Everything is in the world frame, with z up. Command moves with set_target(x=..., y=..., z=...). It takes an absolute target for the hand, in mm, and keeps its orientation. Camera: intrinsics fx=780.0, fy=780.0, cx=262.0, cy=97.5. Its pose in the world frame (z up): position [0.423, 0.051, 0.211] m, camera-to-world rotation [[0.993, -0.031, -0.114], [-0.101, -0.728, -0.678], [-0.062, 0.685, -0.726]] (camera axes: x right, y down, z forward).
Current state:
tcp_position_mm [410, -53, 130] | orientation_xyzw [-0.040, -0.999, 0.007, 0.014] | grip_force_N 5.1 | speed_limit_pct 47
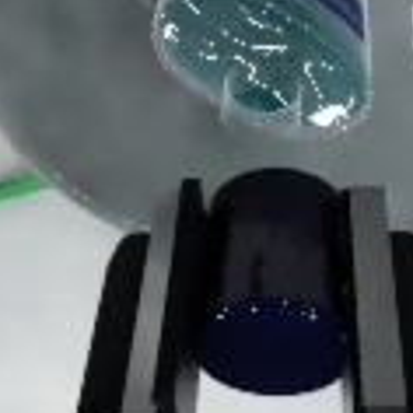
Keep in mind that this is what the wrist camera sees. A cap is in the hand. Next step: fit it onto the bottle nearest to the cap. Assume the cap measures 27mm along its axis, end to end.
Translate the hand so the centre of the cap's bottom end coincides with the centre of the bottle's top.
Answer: set_target(x=405, y=-52, z=98)

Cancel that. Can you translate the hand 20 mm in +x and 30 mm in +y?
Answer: set_target(x=430, y=-23, z=130)
